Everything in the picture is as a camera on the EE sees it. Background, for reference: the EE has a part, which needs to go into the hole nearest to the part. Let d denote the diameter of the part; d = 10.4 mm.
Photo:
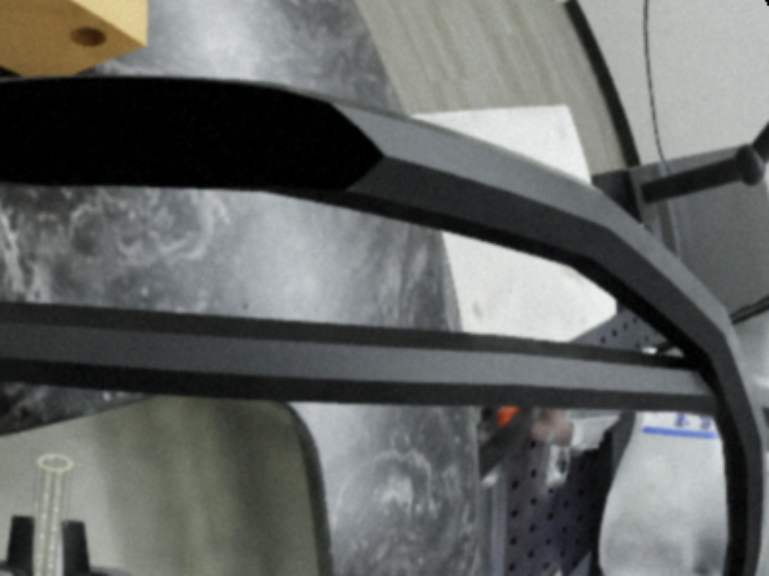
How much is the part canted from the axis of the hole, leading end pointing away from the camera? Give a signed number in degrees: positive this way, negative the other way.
-14

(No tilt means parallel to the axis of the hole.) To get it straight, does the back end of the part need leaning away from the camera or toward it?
Toward the camera

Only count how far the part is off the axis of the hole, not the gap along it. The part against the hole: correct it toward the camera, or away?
toward the camera

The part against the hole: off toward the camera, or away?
away
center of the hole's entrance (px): [87, 37]
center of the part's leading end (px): [55, 462]
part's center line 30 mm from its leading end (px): [46, 547]
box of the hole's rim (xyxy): [69, 27, 106, 46]
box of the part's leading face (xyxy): [36, 453, 73, 470]
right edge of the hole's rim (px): [106, 39]
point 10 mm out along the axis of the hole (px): [85, 65]
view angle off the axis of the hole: 58 degrees
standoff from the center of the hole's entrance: 124.8 mm
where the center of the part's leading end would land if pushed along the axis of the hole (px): [89, 44]
